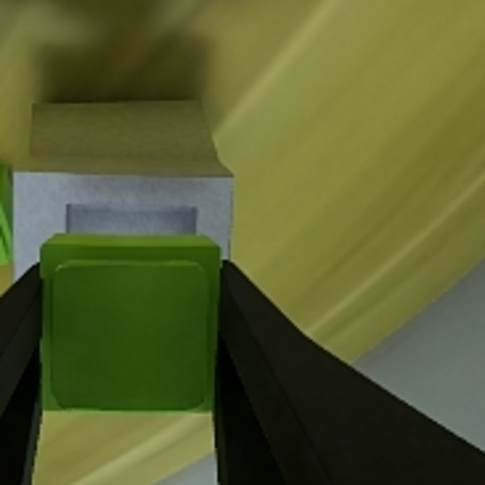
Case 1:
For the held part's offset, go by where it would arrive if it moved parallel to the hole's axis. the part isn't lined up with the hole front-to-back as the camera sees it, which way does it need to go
back, away from the camera
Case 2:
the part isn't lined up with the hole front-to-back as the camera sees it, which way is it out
forward, toward the camera
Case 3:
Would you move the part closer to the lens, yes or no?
No
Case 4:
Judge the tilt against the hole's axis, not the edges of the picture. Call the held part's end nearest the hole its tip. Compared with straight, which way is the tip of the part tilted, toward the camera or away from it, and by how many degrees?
Away from the camera, 10°
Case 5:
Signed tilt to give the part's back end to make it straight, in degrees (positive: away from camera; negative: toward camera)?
+10°
